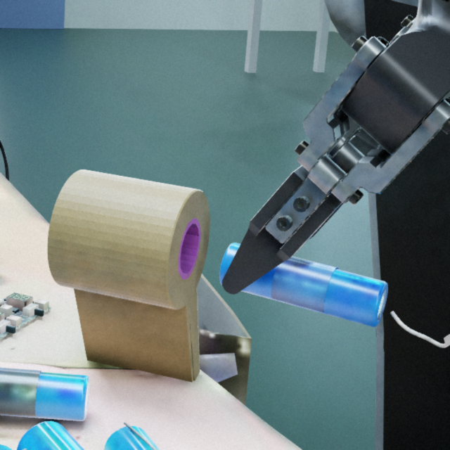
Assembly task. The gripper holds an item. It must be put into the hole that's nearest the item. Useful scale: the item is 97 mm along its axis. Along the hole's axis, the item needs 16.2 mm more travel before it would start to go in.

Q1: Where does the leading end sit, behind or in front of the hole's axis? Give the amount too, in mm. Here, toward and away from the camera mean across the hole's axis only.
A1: Behind, 0.6 mm
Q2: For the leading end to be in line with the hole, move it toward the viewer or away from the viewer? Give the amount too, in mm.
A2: Toward, 0.6 mm
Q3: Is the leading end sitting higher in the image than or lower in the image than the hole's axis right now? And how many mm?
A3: Lower, 2.7 mm
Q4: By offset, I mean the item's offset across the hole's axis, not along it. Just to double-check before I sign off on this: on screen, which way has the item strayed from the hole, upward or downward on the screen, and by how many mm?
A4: Downward, 2.7 mm
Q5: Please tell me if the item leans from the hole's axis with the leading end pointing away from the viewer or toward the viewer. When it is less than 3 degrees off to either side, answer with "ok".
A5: ok
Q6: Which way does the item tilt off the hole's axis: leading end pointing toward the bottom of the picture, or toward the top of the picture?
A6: Up
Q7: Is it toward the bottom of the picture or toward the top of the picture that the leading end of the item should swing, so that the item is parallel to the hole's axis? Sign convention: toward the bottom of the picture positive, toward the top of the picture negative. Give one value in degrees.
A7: +4
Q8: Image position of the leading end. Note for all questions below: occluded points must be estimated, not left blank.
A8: (227, 263)
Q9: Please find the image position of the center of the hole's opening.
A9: (189, 249)
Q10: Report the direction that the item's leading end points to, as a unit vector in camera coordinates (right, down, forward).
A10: [-0.92, -0.24, 0.30]
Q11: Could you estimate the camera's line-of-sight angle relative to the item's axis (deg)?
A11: 73 degrees
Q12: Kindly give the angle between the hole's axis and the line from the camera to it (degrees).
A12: 72 degrees
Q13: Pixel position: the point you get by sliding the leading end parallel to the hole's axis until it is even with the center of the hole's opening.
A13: (188, 256)
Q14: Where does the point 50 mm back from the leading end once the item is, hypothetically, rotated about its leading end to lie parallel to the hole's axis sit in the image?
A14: (349, 287)
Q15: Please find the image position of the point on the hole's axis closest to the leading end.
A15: (227, 257)
